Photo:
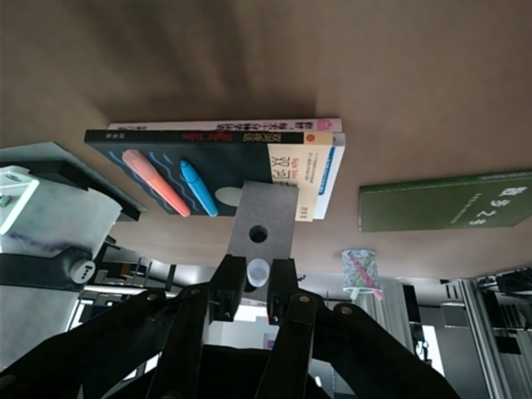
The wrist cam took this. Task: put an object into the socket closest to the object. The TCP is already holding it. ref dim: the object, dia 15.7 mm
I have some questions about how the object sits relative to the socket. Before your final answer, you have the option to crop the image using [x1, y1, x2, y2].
[200, 220, 300, 320]
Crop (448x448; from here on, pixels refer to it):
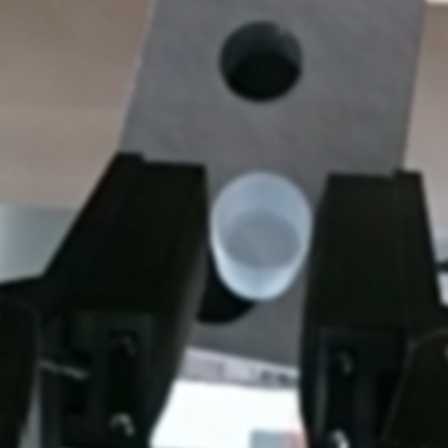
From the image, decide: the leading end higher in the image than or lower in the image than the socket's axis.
Higher
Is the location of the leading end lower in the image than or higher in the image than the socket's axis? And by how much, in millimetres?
Higher, 2.1 mm
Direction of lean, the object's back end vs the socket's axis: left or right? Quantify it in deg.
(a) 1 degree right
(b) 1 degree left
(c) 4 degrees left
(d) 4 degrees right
d
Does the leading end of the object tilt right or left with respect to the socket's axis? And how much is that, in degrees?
Left, 4 degrees
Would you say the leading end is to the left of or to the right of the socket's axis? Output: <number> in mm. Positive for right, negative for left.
8.7
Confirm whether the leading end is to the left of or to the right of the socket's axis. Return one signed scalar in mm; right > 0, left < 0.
8.7
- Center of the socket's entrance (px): (217, 275)
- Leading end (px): (259, 253)
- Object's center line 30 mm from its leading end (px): (261, 224)
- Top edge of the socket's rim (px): (218, 228)
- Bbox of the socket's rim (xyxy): [171, 228, 263, 325]
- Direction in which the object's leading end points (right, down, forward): [-0.04, 0.44, 0.89]
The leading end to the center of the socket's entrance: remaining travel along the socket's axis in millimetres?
Unclear from nearly end-on: about 1 to 23 mm. A look from the side would settle it.
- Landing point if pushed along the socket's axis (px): (263, 264)
